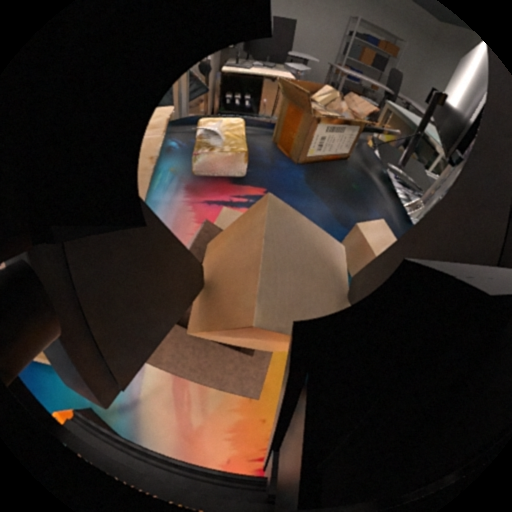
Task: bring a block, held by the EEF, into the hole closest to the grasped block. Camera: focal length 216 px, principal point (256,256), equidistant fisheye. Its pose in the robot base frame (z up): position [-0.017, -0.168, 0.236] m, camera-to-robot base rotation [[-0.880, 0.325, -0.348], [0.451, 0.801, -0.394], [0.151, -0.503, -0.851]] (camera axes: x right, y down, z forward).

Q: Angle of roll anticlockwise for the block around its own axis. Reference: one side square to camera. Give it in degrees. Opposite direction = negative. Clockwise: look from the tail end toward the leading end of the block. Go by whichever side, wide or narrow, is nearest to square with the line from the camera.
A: -32

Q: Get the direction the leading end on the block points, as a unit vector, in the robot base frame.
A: [0.39, -0.29, -0.88]

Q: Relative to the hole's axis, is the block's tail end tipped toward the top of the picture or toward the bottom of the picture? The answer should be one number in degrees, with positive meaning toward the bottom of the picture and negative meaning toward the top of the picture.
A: 0

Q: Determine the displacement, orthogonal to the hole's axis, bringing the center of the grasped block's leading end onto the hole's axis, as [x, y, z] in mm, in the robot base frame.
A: [0.1, -0.2, 0.1]

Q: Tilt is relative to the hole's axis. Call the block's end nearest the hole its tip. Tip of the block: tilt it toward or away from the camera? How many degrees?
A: Away, 4°

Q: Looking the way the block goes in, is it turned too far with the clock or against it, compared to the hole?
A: Against it
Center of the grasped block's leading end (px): (239,300)
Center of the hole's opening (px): (230,302)
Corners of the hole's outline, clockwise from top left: (208,246), (273,286), (252,357), (173,323)
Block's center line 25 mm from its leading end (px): (264,291)
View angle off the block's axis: 35°
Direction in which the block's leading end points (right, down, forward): [-0.60, 0.34, 0.72]
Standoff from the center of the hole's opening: 12.4 mm
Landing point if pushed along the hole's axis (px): (230,303)
